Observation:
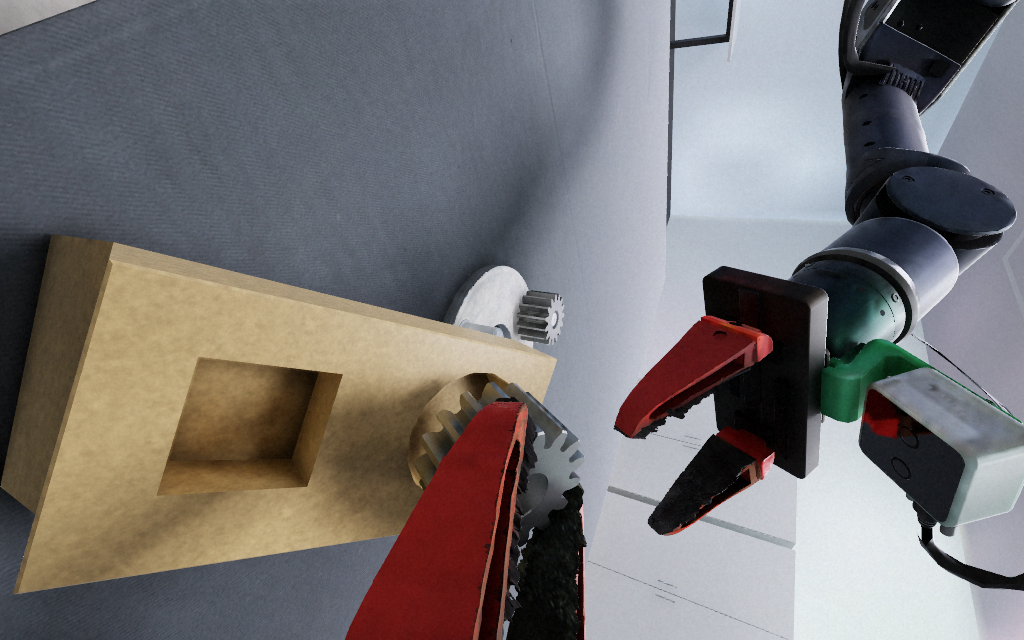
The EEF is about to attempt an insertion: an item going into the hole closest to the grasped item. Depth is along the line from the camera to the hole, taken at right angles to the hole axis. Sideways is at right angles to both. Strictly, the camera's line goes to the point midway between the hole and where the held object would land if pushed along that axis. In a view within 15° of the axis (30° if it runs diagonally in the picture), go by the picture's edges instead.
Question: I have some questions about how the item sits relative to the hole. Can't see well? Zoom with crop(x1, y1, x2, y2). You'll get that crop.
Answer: crop(380, 350, 630, 600)
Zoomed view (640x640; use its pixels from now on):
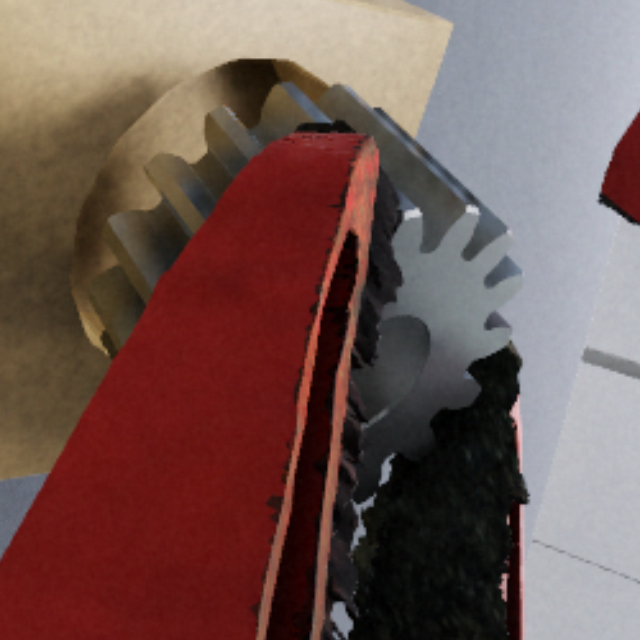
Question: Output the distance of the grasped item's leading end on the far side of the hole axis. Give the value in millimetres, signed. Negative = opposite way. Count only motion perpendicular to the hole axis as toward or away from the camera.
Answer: -4.1
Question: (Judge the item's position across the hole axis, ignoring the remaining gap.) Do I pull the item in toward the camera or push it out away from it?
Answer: Push it out away from the camera, 4.1 mm.
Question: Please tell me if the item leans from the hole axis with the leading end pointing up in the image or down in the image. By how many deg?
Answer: up, 11 deg
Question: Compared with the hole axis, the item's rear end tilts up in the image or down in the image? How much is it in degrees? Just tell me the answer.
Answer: down, 11 deg
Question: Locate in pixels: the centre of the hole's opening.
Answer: (225, 217)
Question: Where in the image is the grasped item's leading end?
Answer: (253, 230)
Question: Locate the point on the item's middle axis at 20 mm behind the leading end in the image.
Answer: (344, 344)
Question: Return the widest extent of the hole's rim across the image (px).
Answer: 349 px
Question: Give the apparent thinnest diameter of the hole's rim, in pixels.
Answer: 237 px
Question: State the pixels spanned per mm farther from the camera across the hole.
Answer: 5.4
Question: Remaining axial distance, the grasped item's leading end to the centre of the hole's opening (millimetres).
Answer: 9.3 mm
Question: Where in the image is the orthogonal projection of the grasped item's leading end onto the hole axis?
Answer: (267, 250)
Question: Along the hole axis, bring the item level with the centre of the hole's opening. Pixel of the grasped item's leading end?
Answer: (211, 197)
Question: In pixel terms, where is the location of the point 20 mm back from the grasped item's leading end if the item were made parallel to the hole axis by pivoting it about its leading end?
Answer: (362, 313)
